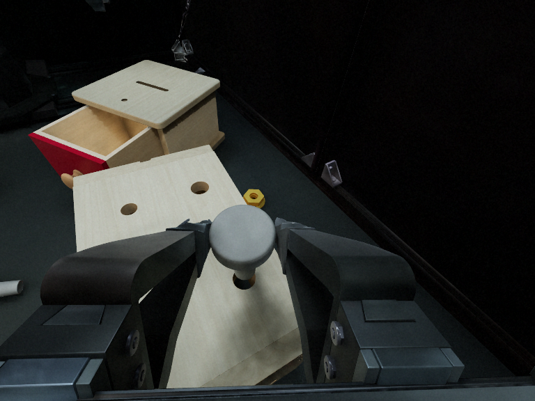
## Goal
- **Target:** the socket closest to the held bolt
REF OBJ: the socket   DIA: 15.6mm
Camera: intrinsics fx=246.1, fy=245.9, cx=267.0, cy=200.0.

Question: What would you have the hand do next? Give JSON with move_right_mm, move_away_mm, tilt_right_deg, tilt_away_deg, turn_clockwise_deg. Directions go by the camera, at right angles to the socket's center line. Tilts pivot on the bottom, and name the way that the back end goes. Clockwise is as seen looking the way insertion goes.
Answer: {"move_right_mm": -0.3, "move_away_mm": -4.2, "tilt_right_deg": 1, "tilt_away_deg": 5, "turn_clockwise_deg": 0}
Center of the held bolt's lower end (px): (244, 269)
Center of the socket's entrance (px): (244, 278)
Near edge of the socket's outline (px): (244, 289)
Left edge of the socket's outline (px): (232, 278)
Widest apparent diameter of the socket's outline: 23 px
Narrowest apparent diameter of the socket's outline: 22 px
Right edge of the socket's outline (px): (255, 278)
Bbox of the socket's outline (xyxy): [232, 267, 255, 289]
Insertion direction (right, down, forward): [-0.08, 0.66, 0.75]
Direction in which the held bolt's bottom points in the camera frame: [-0.05, 0.58, 0.81]
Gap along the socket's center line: 4.4 mm
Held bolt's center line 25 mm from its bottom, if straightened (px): (245, 251)
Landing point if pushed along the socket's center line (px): (244, 272)
